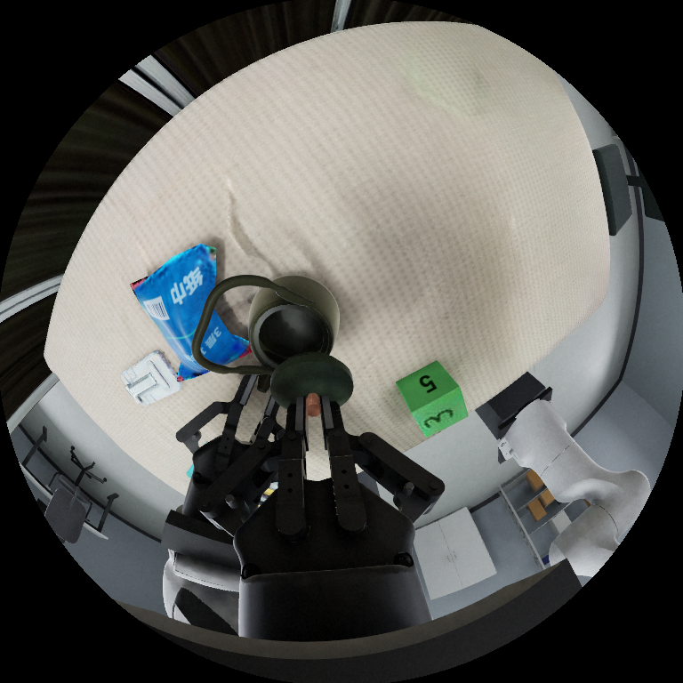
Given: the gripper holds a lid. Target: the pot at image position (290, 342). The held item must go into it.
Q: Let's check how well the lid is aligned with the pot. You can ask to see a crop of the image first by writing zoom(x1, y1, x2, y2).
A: zoom(200, 290, 380, 470)
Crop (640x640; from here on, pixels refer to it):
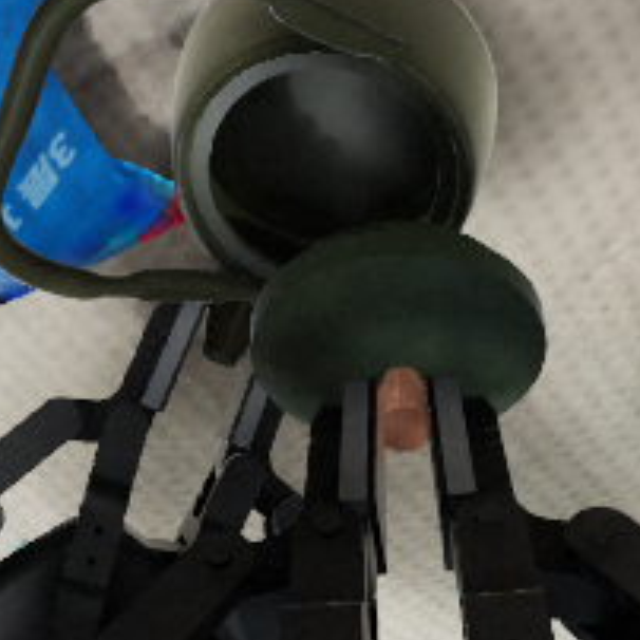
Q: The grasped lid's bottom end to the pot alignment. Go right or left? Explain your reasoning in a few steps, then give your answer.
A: Leading end at (396, 311), pot at (321, 185)
Gap along the axis ≈ 27.4 mm
Pushed straight in, it lands at (395, 251)
Its miss has a component of 78.0 px right
Scale that way ≈ 3.94 px/mm
Offset = 78.0 / 3.94 = 19.8 mm
Answer: left
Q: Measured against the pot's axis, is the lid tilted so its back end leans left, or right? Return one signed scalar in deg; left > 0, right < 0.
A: -2
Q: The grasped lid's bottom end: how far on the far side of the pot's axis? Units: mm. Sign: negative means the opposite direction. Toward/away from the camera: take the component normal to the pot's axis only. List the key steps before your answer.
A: Leading end at (396, 311), pot at (321, 185)
Gap along the axis ≈ 27.4 mm
Pushed straight in, it lands at (395, 251)
Its miss has a component of 60.3 px farther from the camera
Scale that way ≈ 3.47 px/mm
Offset = 60.3 / 3.47 = 17.4 mm
Answer: +17.4
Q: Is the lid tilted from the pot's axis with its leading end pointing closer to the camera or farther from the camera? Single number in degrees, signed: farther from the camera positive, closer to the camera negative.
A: -13
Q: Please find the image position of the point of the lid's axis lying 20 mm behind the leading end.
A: (400, 379)
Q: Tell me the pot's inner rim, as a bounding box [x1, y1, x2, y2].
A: [185, 53, 458, 300]
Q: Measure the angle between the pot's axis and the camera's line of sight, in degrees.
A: 27
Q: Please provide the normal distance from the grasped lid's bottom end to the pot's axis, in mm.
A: 26.3
